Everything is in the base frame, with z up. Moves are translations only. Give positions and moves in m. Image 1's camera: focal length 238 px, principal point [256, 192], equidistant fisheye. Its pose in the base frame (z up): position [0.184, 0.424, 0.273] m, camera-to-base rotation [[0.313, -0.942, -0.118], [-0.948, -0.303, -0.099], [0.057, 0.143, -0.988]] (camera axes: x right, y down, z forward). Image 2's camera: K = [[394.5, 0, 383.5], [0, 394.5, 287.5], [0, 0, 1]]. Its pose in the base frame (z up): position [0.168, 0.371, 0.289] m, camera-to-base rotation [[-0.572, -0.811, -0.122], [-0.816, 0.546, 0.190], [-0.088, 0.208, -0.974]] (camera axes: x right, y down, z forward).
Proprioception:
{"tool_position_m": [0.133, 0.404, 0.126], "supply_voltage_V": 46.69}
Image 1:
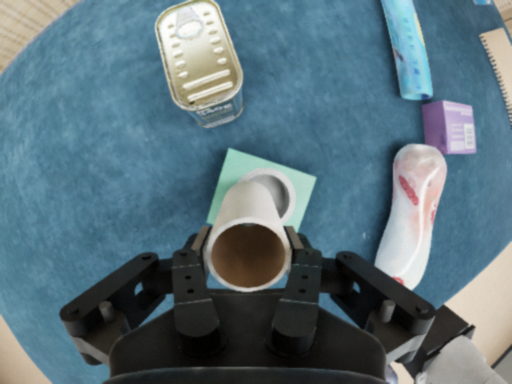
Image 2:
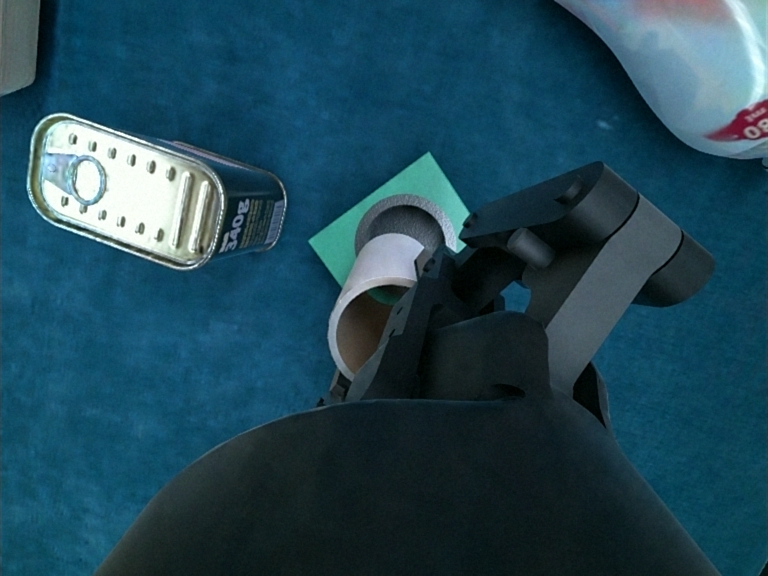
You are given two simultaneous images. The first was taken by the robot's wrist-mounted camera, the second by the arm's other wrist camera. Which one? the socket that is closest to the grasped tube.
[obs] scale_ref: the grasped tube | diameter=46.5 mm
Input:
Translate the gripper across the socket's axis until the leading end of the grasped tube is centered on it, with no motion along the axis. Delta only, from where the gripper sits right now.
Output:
[0.009, -0.014, 0.000]
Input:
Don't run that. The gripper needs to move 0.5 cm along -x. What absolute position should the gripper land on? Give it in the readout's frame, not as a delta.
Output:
[0.128, 0.404, 0.126]
